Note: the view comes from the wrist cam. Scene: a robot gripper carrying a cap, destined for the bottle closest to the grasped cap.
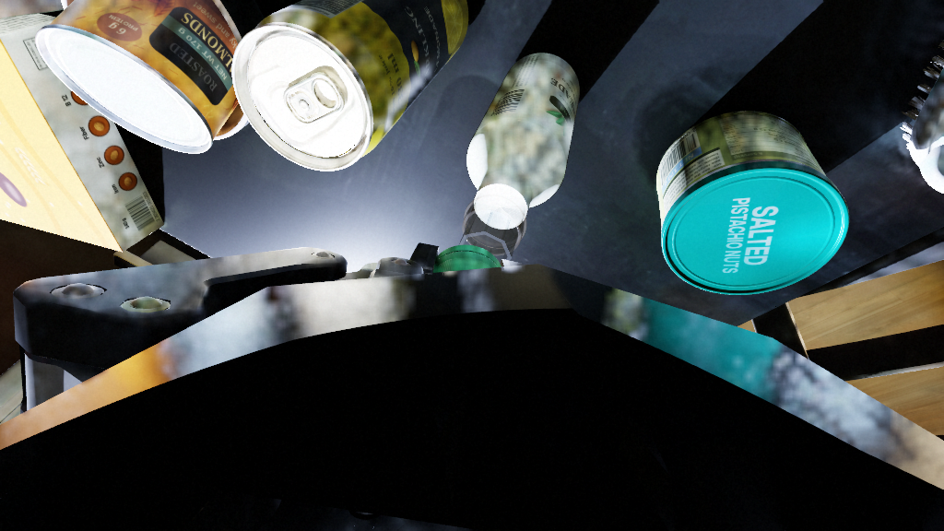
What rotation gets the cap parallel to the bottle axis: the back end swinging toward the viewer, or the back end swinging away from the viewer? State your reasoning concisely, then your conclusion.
If it were straight, the cap would be seen about 46° from end-on
It's seen about 41° from end-on
Its back end leans 46 - 41 = 5° toward the viewer, so its leading end points away from the viewer
Final answer: away
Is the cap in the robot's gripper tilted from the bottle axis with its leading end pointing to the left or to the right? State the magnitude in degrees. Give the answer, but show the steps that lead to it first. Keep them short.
Leading end at (467, 272)
10 mm back along its center line: (464, 292)
If it were straight, that would be at (459, 292)
The difference has a component of 4.4 px to the right
At about 2.97 px/mm, that's 4.4 / 2.97 = 1.5 mm
Its back end leans asin(1.5 / 10) = 9° that way, so its leading end points to the left
Final answer: 9 degrees left
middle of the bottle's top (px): (483, 253)
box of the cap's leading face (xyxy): [432, 244, 502, 298]
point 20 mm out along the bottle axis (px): (470, 290)
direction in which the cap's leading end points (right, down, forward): [0.08, -0.63, 0.77]
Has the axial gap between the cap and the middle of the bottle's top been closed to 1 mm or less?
no
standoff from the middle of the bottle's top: 12.3 mm
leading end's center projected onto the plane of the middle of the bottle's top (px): (475, 250)
